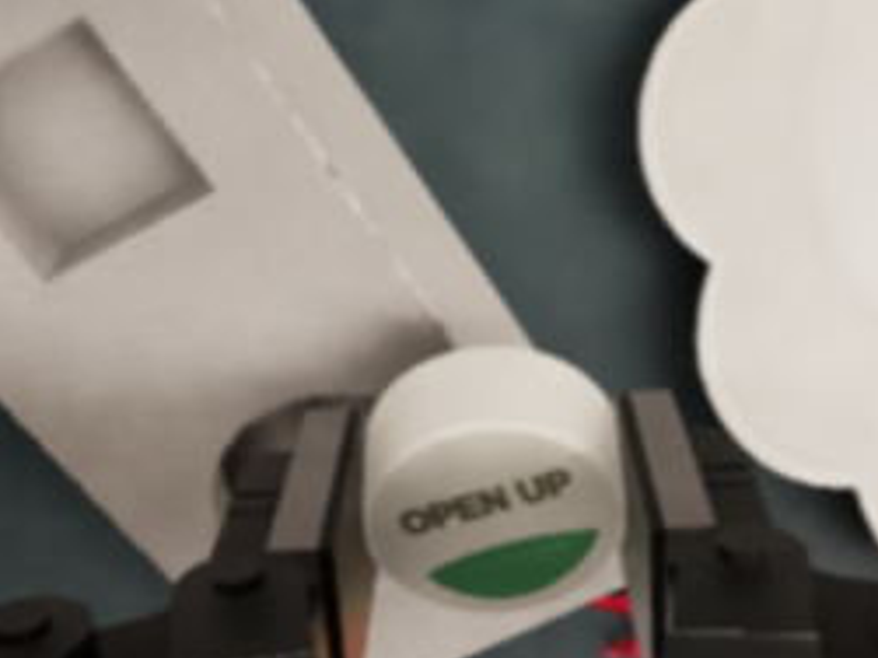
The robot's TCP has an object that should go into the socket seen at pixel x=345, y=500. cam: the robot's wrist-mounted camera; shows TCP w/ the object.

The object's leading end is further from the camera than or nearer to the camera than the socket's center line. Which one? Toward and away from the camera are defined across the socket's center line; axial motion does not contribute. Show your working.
Leading end at (492,446), socket at (345,500)
Gap along the axis ≈ 18.0 mm
Pushed straight in, it lands at (489,363)
Its miss has a component of 139.2 px nearer to the camera
Scale that way ≈ 5.82 px/mm
Offset = 139.2 / 5.82 = 23.9 mm
Answer: Nearer

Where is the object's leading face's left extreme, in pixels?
(363,443)

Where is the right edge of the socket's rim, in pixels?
(476,502)

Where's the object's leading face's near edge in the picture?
(499,345)

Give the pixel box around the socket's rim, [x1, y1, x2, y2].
[213, 393, 476, 597]

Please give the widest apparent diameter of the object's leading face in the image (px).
256

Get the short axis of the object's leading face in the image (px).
191

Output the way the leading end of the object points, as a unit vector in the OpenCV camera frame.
[-0.06, -0.59, 0.81]

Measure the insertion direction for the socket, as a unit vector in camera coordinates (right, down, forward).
[-0.06, -0.53, 0.84]
